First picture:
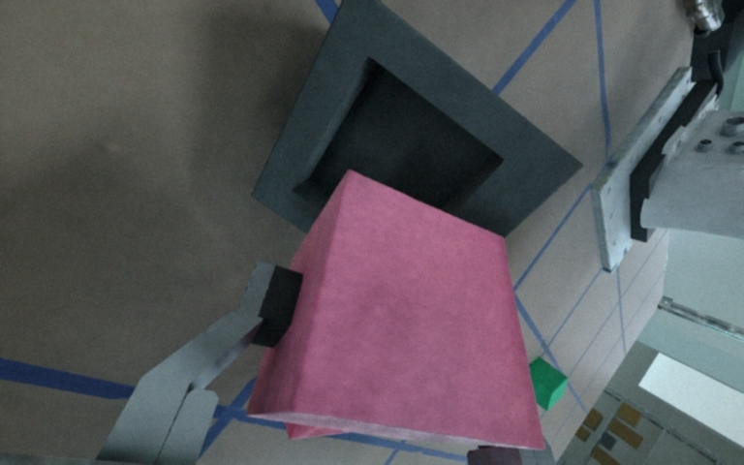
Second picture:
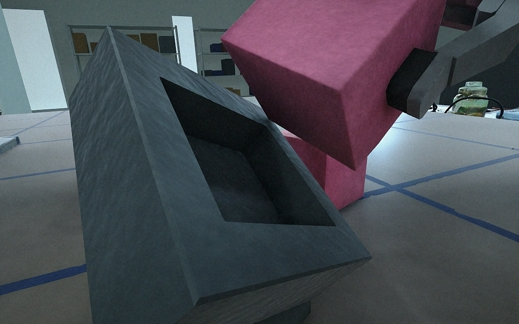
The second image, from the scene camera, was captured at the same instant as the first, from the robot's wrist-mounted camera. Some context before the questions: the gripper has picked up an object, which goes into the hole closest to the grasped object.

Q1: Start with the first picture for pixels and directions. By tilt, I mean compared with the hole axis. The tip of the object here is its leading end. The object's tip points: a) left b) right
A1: a

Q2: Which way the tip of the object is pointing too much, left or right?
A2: It points too much to the left.

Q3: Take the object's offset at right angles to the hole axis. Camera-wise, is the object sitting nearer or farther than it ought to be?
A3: farther

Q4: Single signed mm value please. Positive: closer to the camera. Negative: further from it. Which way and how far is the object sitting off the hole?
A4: -20.3

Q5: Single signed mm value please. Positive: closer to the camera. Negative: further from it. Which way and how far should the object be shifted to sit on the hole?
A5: 20.3

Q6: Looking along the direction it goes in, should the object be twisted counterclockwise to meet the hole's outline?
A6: No.

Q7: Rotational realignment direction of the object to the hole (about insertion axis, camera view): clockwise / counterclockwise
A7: clockwise

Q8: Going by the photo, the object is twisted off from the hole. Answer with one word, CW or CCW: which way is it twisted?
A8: CCW

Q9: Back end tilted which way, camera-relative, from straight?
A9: Away from the camera.

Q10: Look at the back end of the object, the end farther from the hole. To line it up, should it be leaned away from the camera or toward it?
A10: Toward it

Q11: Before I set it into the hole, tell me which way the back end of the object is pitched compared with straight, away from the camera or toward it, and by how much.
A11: Away from the camera by 25°

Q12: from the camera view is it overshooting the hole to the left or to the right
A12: to the right

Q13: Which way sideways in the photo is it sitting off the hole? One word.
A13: right
